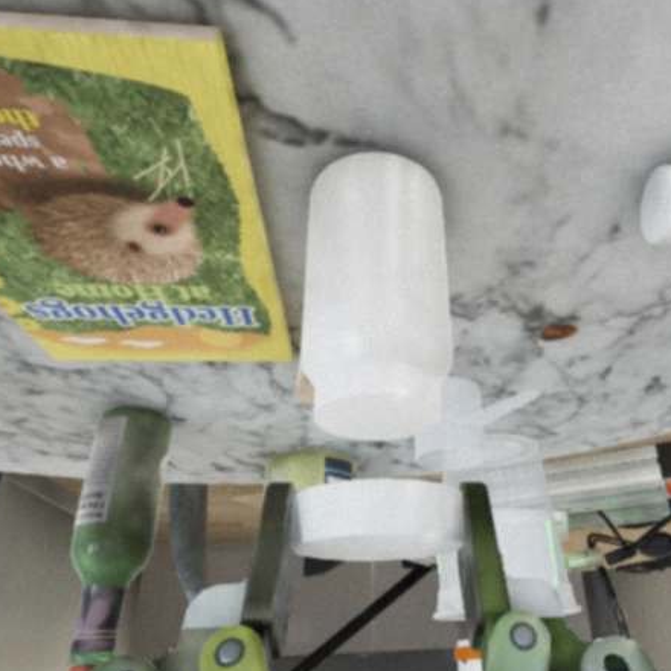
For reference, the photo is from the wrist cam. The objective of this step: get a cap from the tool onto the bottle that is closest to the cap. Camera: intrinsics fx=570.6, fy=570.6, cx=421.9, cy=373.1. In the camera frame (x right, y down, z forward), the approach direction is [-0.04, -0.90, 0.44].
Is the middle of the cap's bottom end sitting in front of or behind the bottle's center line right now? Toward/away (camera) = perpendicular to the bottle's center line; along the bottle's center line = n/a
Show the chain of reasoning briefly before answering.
Leading end at (379, 500), bottle at (378, 419)
Gap along the axis ≈ 30.5 mm
Pushed straight on, it lands at (378, 398)
Its miss has a component of 20.8 px toward the viewer
Scale that way ≈ 1.25 px/mm
Offset = 20.8 / 1.25 = 16.6 mm
Answer: in front
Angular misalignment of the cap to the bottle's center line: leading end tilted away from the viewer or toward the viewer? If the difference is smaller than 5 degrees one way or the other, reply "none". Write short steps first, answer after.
If it were straight, the cap would be seen about 76° from end-on
It's seen about 77° from end-on
Its rear end leans 77 - 76 = 1° away from the viewer, so its leading end points toward the viewer
Answer: none
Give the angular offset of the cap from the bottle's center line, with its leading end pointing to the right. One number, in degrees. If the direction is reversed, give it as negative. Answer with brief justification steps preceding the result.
Leading end at (379, 500)
10 mm back along its center line: (379, 538)
If it were straight, that would be at (379, 537)
The difference has a component of 0.3 px to the left
At about 3.77 px/mm, that's 0.3 / 3.77 = 0.1 mm
Its rear end leans asin(0.1 / 10) = 1° that way, so its leading end points to the right
Answer: 1
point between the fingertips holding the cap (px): (379, 495)
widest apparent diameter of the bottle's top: 128 px
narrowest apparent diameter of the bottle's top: 48 px
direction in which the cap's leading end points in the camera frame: [-0.03, -0.91, 0.42]
